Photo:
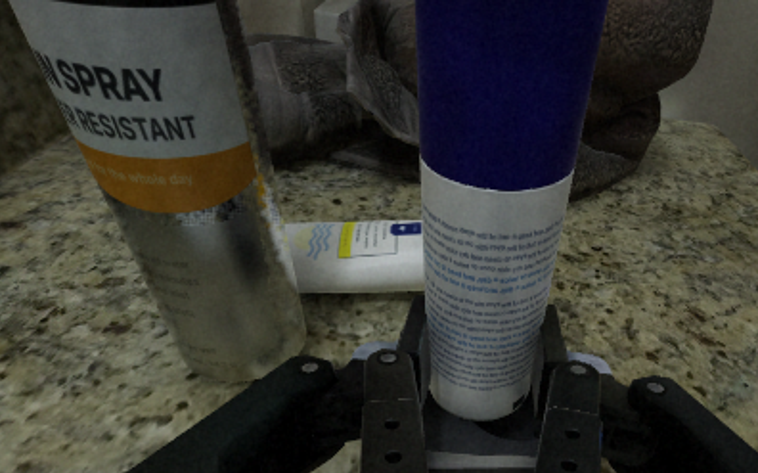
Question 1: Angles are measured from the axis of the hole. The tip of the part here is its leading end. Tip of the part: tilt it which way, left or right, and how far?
3° to the left
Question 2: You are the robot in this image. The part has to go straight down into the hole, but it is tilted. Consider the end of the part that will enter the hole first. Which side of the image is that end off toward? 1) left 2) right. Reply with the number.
2
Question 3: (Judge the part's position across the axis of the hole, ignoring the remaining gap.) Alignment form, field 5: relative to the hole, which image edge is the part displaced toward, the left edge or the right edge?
Left edge
